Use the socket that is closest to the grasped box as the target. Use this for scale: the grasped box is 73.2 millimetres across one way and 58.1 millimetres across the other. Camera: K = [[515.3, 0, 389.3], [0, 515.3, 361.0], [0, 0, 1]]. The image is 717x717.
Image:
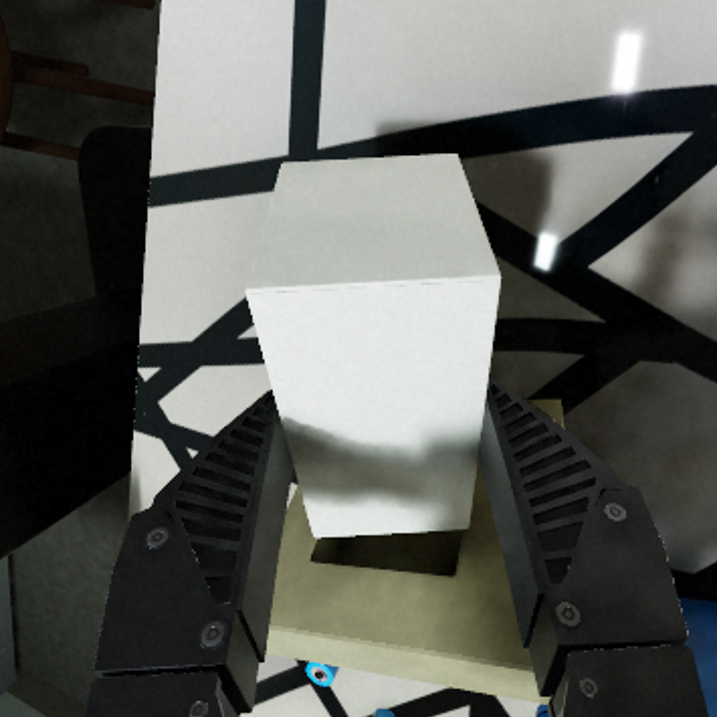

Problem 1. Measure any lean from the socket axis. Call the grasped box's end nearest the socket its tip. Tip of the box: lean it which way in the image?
Right
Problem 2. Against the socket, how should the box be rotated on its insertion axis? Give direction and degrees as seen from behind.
Clockwise 16.0°
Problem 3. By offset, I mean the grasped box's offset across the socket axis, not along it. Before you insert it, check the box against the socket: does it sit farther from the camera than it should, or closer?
Farther
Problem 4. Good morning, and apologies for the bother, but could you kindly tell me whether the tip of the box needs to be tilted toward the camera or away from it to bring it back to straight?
Toward
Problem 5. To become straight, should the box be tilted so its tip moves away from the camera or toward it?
It should be tilted so its tip moves toward the camera.
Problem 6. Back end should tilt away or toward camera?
away
